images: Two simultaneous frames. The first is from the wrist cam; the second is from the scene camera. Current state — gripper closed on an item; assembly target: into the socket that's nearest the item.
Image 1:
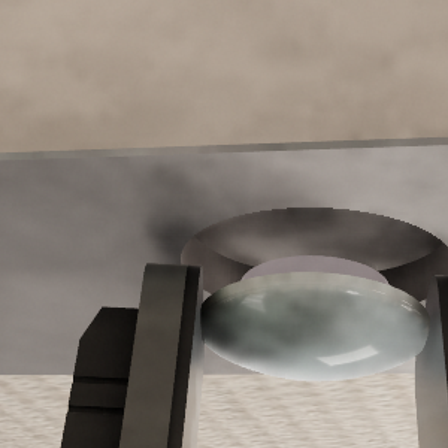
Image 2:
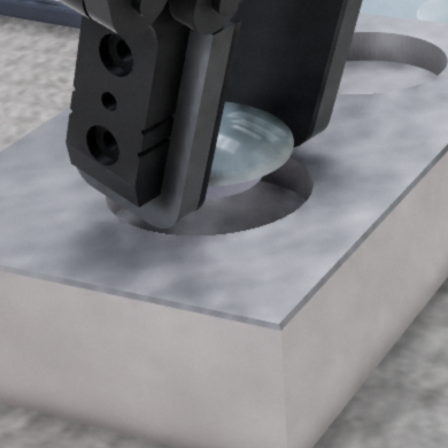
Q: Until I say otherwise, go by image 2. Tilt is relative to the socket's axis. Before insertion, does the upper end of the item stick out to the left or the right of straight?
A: right

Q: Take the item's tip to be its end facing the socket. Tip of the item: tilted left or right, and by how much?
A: Left by 2°

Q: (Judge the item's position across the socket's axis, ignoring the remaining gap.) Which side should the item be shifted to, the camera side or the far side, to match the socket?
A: The camera side, 0.7 mm.

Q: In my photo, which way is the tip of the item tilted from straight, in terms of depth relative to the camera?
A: Away from the camera
